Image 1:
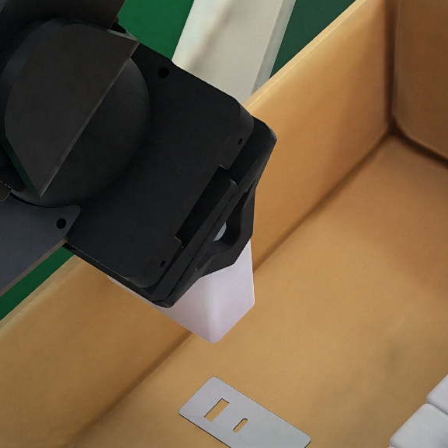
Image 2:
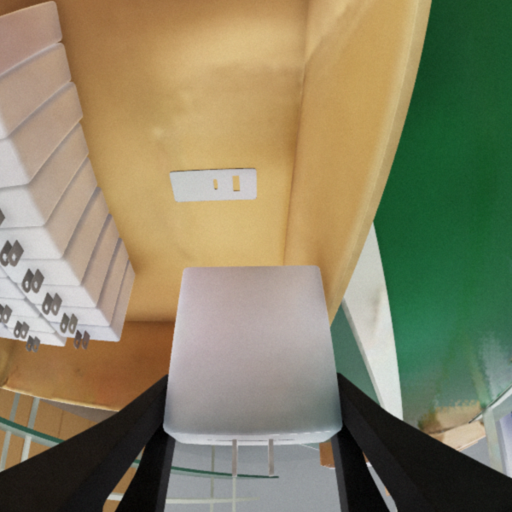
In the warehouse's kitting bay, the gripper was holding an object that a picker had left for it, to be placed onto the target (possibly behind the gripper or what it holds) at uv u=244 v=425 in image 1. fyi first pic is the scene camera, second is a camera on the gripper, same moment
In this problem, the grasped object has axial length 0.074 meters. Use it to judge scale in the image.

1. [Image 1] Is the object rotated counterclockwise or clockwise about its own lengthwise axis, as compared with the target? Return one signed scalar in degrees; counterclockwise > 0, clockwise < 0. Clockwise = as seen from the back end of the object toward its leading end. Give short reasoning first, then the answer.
Across its leading end, its midline runs from [158, 310] to [202, 267]
Matched to the target, that would run from [158, 310] to [202, 267]
So it's rolled about 0°
Answer: 0

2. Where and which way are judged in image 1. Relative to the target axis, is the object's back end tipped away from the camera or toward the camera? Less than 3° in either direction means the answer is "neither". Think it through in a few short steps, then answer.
If it were straight, the object would be seen about 38° from end-on
It's seen about 38° from end-on
Its back end leans 38 - 38 = 0°
Answer: neither

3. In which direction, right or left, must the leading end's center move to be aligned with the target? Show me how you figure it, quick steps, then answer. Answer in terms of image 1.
Leading end at [180, 288], target at [244, 425]
Gap along the axis ≈ 77.3 mm
Pushed straight on, it lands at [193, 408]
Its miss has a component of 49.3 px left
Scale that way ≈ 2.52 px/mm
Offset = 49.3 / 2.52 = 19.6 mm
Answer: Right

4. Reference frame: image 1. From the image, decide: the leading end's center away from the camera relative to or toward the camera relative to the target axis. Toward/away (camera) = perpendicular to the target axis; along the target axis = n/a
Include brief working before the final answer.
Image 1: leading end at [180, 288], target at [244, 425]
Image 2: leading end at [251, 285], target at [213, 185]
Let g be the gap along the axis, d the offset away from image 1's camera, and s the offset to the right in image 1
s ≈ -19.5 mm
In image 1 it looks 52.2 mm out along the axis: 0.57 g + 0.82 d + 0.02 s = 52.2
In image 2 it looks 19.9 mm across the axis (right is positive): 0.81 d - 0.58 s = 19.9
Solving: g = 77.0 mm, d = 10.6 mm
Answer: Away

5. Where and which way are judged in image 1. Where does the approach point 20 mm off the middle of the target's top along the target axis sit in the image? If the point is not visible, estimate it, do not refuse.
[242, 396]

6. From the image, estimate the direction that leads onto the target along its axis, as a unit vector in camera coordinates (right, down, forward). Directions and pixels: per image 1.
[0.05, 0.65, 0.76]

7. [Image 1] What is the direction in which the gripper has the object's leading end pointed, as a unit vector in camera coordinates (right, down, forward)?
[0.05, 0.64, 0.77]

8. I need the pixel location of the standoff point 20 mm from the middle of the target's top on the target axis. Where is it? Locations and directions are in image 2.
[211, 207]

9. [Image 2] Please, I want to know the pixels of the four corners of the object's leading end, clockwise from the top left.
[181, 266], [321, 264], [311, 301], [192, 302]

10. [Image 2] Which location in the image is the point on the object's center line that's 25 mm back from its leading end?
[252, 340]

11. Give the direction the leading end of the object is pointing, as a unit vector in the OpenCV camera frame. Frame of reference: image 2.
[0.01, -0.76, 0.65]

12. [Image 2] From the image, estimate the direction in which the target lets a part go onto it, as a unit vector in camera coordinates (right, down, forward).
[0.01, -0.76, 0.65]

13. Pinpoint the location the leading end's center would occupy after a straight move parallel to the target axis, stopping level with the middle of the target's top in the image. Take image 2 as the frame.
[249, 176]
